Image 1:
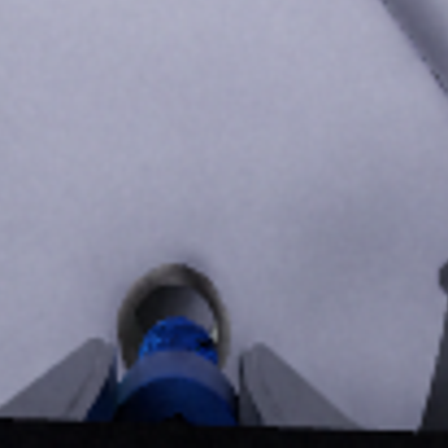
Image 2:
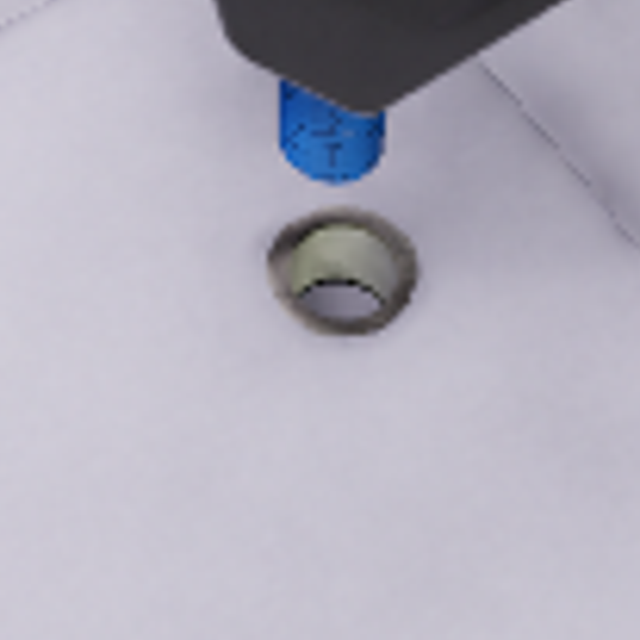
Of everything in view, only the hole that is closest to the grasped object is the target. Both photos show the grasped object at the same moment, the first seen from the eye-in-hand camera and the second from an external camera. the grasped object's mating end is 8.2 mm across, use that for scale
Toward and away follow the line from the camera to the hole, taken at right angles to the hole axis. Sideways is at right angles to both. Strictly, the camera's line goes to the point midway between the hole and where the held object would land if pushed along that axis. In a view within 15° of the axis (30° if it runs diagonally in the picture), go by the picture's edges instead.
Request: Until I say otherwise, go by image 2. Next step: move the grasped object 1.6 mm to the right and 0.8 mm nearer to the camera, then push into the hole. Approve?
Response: Yes. It's already straight, so go ahead.

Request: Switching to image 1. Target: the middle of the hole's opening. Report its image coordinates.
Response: (173, 332)

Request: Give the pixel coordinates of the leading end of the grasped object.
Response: (178, 362)

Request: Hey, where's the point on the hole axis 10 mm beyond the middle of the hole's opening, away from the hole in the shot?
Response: (171, 361)

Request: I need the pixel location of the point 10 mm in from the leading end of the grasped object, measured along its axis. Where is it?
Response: (176, 394)

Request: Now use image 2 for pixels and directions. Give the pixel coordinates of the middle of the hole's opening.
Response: (343, 270)

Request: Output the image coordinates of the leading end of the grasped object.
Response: (331, 142)

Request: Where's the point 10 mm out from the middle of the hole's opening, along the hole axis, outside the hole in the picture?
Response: (348, 200)

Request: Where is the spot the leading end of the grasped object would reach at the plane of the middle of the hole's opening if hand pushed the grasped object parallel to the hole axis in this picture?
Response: (324, 260)

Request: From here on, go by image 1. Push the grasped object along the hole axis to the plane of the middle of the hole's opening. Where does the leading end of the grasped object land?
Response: (181, 315)
